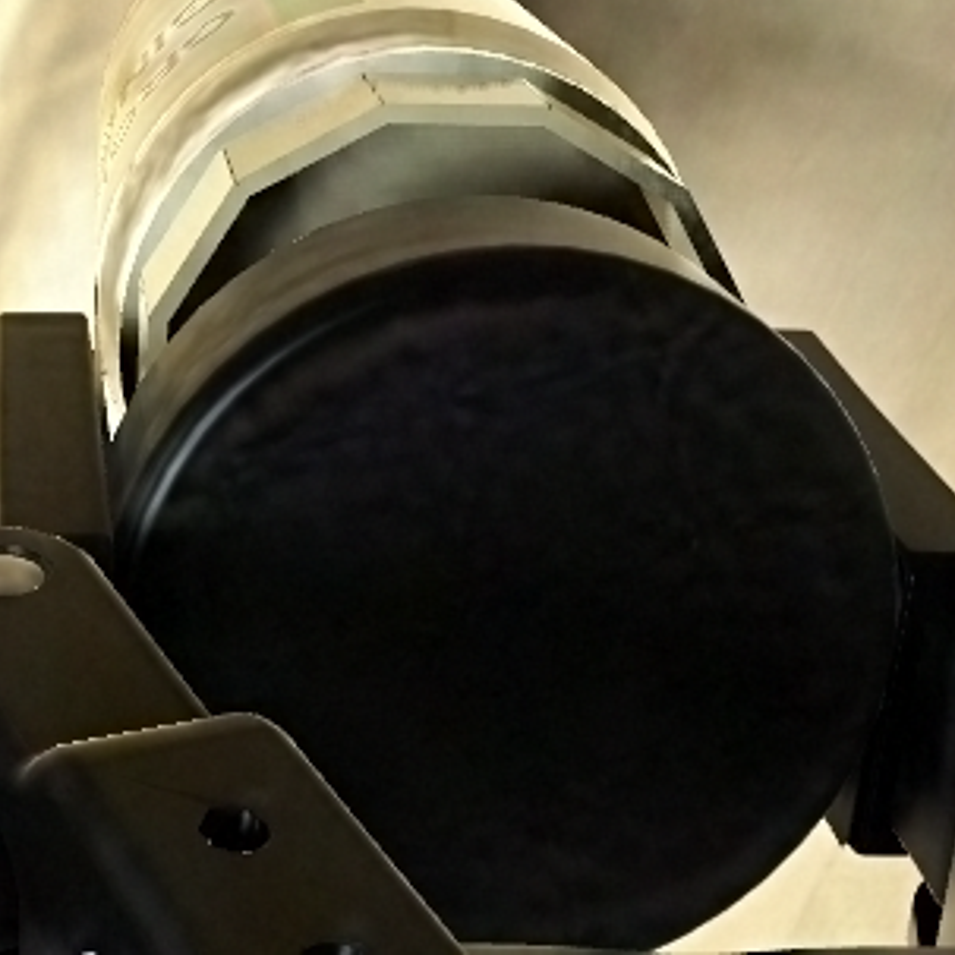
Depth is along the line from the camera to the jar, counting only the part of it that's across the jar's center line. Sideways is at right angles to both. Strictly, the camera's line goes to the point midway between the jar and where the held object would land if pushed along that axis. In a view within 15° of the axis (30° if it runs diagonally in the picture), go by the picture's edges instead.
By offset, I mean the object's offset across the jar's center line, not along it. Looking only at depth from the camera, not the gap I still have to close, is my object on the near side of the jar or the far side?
It's on the far side.

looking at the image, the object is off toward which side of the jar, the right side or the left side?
the left side

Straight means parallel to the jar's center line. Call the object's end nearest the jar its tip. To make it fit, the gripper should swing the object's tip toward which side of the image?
Right
